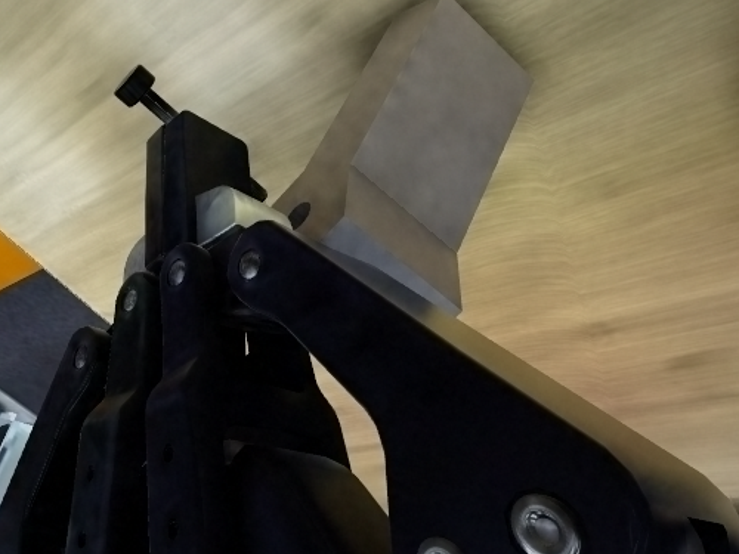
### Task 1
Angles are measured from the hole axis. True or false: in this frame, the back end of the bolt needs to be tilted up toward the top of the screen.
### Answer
False
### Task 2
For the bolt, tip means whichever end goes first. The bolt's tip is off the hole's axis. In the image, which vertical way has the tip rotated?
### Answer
Down
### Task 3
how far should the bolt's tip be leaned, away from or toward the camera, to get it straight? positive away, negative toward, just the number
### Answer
-2°
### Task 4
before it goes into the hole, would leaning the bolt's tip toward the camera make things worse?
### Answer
no
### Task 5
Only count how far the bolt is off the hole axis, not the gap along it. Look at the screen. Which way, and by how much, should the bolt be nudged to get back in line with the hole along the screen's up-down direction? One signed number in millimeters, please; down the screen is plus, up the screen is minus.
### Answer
-1.8 mm
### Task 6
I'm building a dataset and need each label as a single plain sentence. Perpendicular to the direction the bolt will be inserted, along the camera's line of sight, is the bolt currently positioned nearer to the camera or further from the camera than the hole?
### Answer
It is positioned further from the camera.
